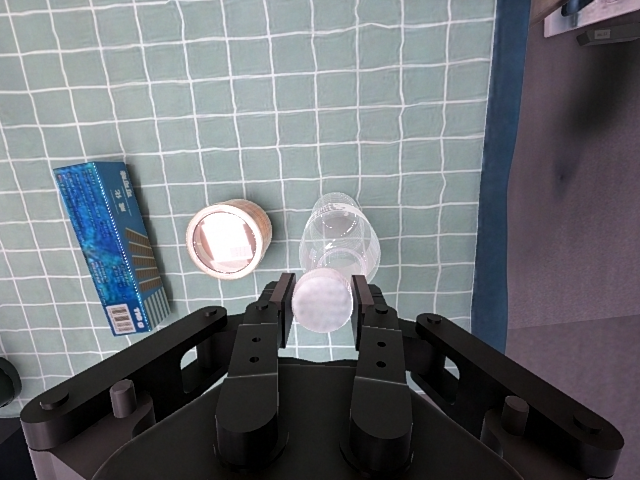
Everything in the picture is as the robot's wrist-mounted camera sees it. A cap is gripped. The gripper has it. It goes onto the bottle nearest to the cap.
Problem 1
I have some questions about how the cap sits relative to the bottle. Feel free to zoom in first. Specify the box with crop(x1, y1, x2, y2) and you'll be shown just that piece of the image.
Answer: crop(260, 230, 400, 370)
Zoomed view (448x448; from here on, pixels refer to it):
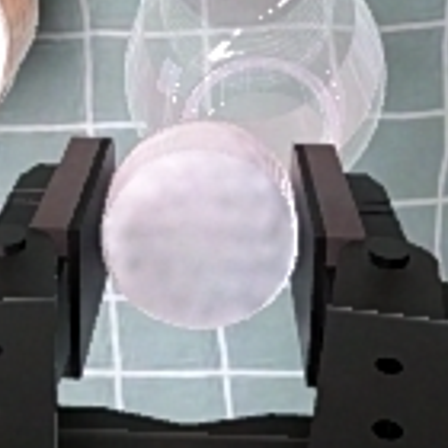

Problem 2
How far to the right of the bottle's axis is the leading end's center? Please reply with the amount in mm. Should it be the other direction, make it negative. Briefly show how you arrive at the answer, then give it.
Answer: Leading end at x=200, y=205, bottle at x=262, y=160
Gap along the axis ≈ 14.3 mm
Pushed straight on, it lands at x=202, y=171
Its miss has a component of 60.5 px left
Scale that way ≈ 5.62 px/mm
Offset = 60.5 / 5.62 = 10.8 mm
Answer: -10.8

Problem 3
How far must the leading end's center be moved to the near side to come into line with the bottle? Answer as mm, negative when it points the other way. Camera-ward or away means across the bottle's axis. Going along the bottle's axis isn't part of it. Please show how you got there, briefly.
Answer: Leading end at x=200, y=205, bottle at x=262, y=160
Gap along the axis ≈ 14.3 mm
Pushed straight on, it lands at x=202, y=171
Its miss has a component of 9.0 px to the far side
Scale that way ≈ 5.23 px/mm
Offset = 9.0 / 5.23 = 1.7 mm
Answer: 1.7

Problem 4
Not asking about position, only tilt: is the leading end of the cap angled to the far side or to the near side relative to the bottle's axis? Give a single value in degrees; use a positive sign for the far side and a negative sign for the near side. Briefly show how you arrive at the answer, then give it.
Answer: If it were straight, the cap would be seen about 25° from end-on
It's seen about 25° from end-on
Its tail end leans 25 - 25 = 0°
Answer: 0
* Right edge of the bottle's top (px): x=336, y=159
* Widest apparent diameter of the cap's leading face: 185 px
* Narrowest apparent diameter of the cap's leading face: 169 px
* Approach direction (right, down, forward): [0.03, -0.26, 0.97]
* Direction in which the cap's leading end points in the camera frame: [0.02, -0.26, 0.97]
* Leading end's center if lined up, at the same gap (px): x=266, y=194
